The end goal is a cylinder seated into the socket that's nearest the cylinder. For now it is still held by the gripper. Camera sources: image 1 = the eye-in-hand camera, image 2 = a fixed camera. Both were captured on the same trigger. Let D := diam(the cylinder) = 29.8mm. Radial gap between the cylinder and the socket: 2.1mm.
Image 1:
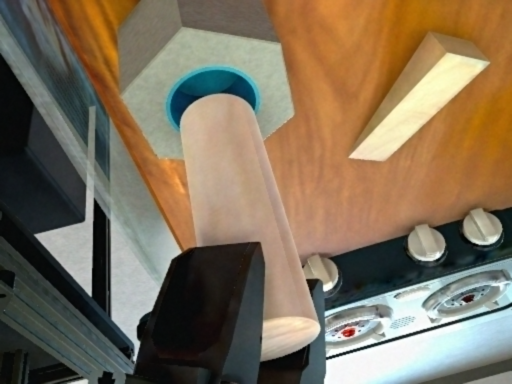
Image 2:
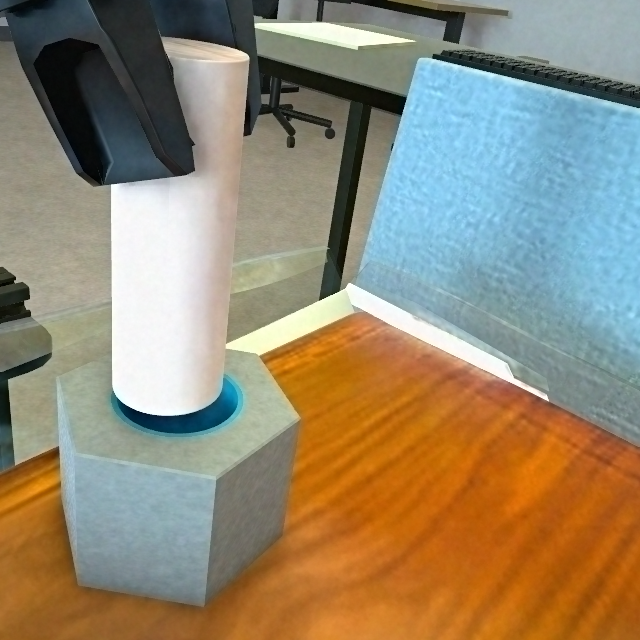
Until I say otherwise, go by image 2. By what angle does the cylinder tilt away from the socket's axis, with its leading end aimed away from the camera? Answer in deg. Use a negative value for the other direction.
0
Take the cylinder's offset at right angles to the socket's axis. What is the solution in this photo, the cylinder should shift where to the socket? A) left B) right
B
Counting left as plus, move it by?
-3.0 mm
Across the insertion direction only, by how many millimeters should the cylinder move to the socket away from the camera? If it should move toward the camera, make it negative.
+2.5 mm
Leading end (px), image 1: (217,123)
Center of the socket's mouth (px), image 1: (213,106)
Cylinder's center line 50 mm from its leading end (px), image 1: (241,227)
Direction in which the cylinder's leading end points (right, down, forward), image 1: [-0.20, -0.76, 0.61]
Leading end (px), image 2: (168,384)
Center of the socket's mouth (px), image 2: (178,396)
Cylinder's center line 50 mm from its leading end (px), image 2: (174,214)
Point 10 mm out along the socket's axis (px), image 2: (180,367)
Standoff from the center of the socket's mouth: 5.8 mm
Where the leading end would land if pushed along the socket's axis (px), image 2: (167,401)
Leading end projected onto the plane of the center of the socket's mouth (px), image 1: (215,114)
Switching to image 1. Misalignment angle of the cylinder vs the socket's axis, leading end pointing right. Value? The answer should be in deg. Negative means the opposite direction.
0
